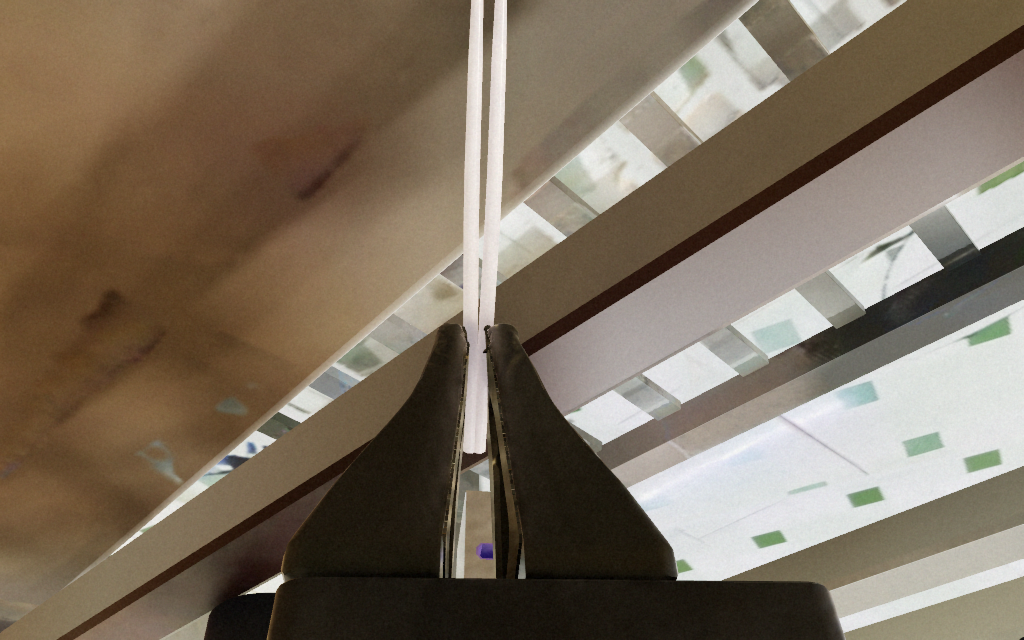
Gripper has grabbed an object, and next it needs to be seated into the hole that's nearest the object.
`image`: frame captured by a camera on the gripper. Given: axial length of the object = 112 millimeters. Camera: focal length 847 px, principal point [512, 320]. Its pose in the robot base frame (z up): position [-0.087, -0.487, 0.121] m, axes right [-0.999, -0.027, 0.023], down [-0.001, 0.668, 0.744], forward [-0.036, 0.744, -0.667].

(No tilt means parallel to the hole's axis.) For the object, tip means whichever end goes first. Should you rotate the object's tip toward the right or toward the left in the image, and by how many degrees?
Toward the left, 7°

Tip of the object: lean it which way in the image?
Left

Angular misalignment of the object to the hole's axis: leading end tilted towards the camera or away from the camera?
Towards

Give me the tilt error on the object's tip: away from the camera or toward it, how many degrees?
Toward the camera, 27°

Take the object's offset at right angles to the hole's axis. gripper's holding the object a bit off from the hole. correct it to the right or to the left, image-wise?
to the right

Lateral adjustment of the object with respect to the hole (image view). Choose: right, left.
Right

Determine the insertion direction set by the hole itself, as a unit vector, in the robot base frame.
[0.09, 1.00, 0.00]

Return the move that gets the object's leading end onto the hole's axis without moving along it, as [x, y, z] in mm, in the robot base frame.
[-8.4, 0.7, -0.2]

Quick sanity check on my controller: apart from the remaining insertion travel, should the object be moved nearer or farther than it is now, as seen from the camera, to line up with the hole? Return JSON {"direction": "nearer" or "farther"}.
{"direction": "farther"}

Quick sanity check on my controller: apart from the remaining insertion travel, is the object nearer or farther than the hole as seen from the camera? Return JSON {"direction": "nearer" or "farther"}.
{"direction": "nearer"}

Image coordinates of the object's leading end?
[474, 450]

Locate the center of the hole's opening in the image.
[491, 551]

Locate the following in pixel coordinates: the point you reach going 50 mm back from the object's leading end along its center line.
[481, 227]

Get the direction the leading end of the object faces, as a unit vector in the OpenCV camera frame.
[-0.04, 0.93, 0.35]

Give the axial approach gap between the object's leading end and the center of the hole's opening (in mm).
48 mm

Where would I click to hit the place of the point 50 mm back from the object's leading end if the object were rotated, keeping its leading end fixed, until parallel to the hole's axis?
[497, 292]

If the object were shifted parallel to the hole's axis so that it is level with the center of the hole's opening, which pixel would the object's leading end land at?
[459, 551]
